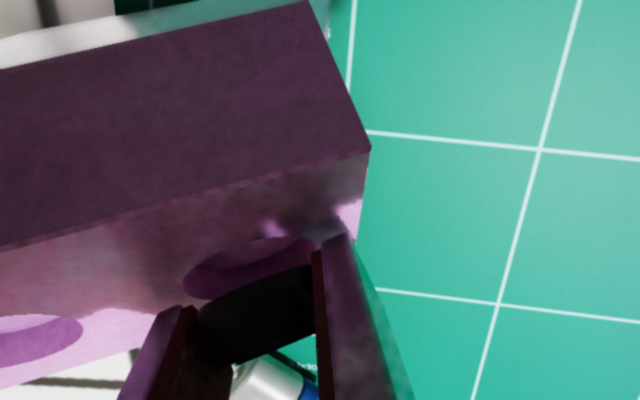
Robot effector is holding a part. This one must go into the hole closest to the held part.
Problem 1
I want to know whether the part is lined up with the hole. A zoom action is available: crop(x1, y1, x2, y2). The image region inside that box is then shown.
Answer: crop(120, 150, 370, 400)
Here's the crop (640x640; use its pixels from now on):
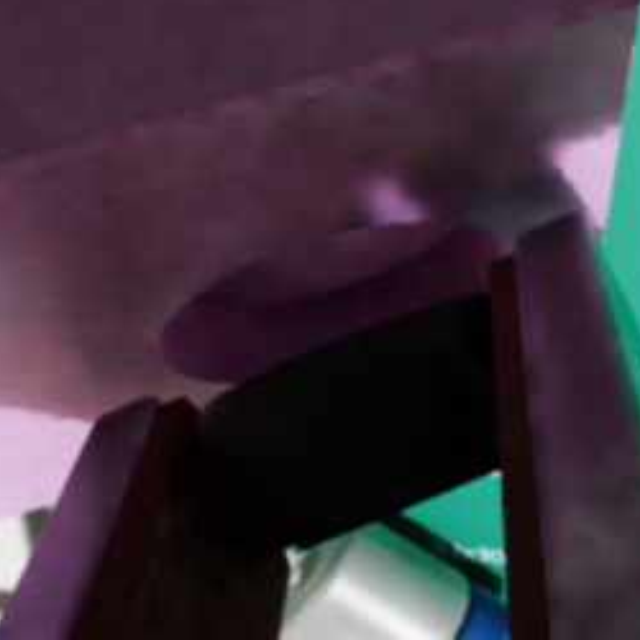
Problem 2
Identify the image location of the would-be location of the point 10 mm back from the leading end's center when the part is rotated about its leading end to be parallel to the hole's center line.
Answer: (391, 484)
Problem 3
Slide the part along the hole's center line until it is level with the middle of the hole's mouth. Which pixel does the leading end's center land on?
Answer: (341, 307)
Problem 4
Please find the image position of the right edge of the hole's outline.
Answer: (509, 258)
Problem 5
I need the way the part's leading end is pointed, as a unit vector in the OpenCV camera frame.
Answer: [-0.37, -0.90, 0.21]
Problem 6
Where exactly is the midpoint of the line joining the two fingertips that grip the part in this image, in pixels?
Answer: (386, 416)
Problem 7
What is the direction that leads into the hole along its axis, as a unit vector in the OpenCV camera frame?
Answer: [-0.31, -0.85, 0.44]
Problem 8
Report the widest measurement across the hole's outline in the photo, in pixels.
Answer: 364
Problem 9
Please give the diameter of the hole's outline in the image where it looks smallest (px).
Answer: 131
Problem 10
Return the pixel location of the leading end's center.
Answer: (354, 352)
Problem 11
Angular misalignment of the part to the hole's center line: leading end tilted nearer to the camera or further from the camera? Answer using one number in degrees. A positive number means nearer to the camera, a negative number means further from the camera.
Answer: +13
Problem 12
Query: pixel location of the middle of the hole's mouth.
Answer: (339, 308)
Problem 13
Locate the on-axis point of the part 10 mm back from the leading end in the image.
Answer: (403, 484)
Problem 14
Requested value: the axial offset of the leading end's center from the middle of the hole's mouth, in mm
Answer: 4
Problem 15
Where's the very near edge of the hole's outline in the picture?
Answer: (319, 238)
